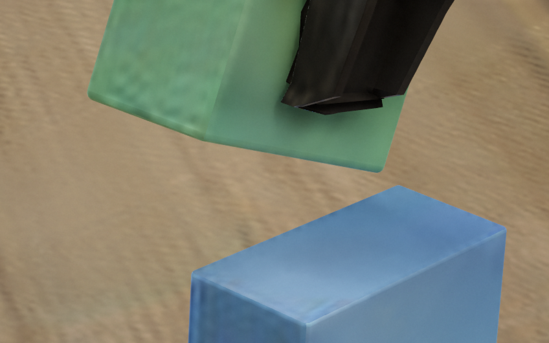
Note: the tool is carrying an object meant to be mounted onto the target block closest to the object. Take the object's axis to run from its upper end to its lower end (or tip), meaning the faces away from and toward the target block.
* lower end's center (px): [237, 137]
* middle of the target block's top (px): [352, 248]
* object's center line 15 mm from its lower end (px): [260, 58]
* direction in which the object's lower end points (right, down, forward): [-0.29, 0.95, 0.10]
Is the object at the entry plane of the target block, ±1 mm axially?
no
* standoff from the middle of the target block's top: 16.1 mm
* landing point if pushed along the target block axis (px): [232, 217]
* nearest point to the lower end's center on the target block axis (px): [358, 168]
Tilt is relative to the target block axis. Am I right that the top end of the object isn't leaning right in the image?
No
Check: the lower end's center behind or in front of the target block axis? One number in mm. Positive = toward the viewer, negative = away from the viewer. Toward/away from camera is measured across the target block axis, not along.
-10.4
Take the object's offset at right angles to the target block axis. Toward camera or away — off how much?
10.4 mm away from the camera.
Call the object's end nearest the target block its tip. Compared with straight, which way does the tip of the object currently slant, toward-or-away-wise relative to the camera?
Toward the camera
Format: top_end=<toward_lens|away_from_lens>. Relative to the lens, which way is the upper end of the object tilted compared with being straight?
top_end=away_from_lens
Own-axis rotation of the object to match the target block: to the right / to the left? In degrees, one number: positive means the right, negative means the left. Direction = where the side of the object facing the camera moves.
-1
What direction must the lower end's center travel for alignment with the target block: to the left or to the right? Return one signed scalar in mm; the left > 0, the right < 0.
-22.2
